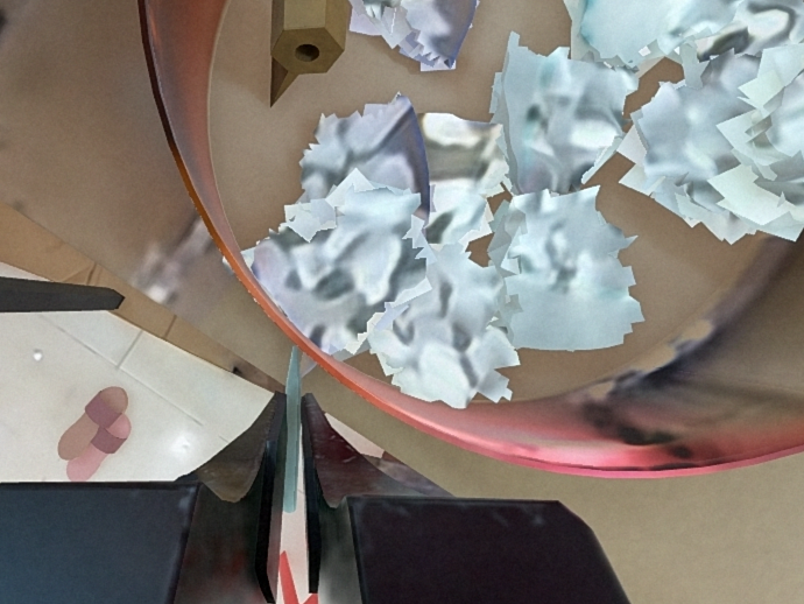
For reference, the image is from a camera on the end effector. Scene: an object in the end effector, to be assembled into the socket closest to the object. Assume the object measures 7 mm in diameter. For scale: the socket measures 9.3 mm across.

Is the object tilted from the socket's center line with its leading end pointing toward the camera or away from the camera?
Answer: toward
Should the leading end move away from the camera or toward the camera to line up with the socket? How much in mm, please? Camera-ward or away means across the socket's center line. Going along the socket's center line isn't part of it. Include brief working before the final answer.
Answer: Leading end at (295, 346), socket at (307, 53)
Gap along the axis ≈ 109.1 mm
Pushed straight in, it lands at (308, 48)
Its miss has a component of 5.0 px toward the camera
Scale that way ≈ 1.94 px/mm
Offset = 5.0 / 1.94 = 2.6 mm
Answer: away, 2.6 mm
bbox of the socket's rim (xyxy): [294, 44, 319, 61]
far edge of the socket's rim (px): (306, 61)
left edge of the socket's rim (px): (294, 53)
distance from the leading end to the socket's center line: 2.6 mm
